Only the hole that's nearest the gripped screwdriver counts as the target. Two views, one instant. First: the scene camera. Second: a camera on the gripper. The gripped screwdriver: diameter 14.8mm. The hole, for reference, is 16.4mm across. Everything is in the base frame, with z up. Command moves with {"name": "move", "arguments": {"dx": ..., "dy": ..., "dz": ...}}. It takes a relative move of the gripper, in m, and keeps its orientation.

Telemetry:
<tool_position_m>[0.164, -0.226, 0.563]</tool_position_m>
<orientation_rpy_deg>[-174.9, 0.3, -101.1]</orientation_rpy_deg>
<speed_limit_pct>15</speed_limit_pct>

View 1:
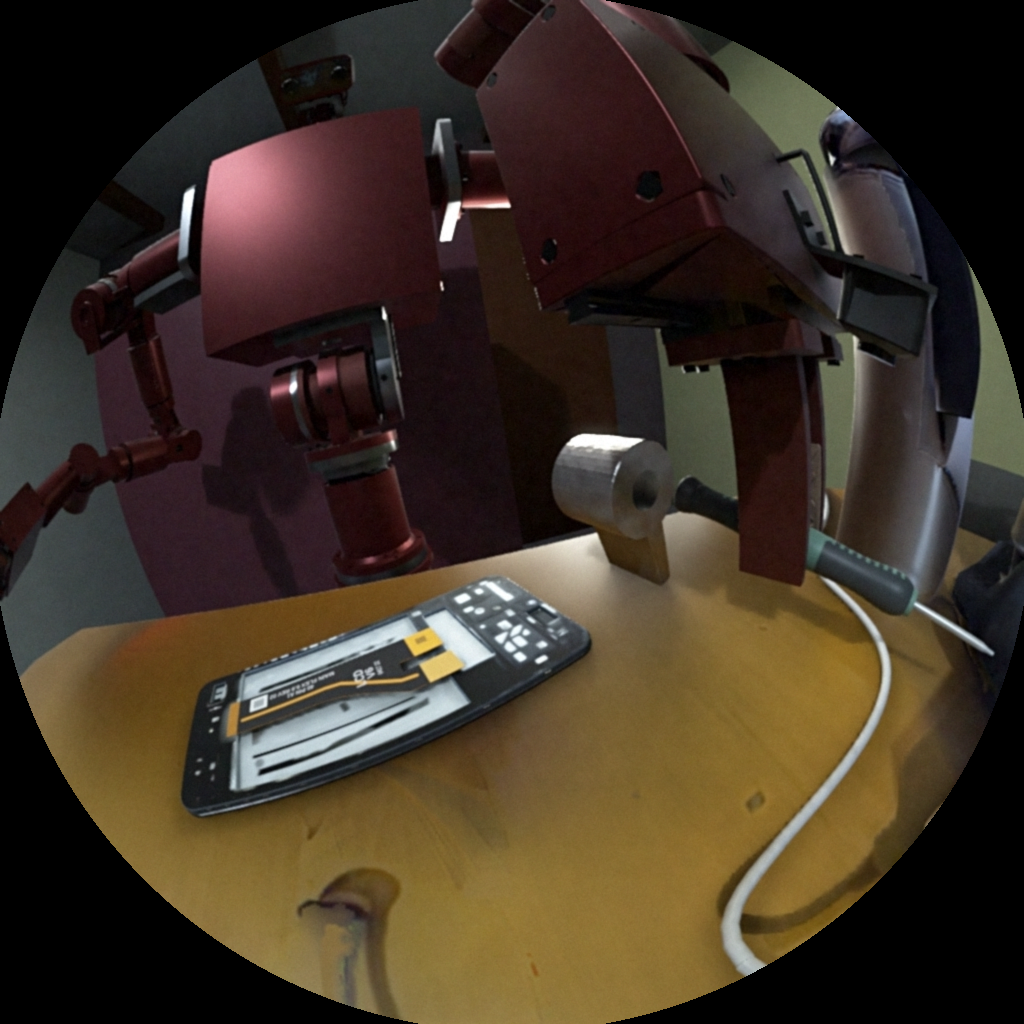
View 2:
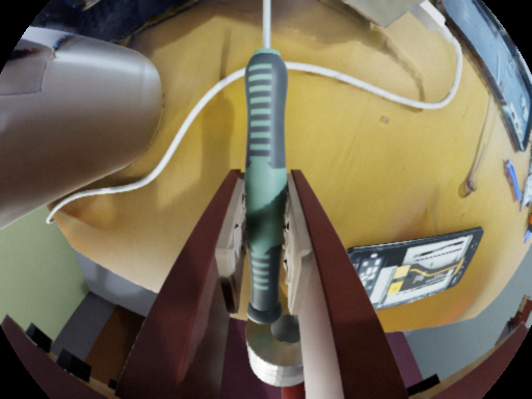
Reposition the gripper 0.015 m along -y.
{"name": "move", "arguments": {"dx": 0.000, "dy": -0.015, "dz": 0.000}}
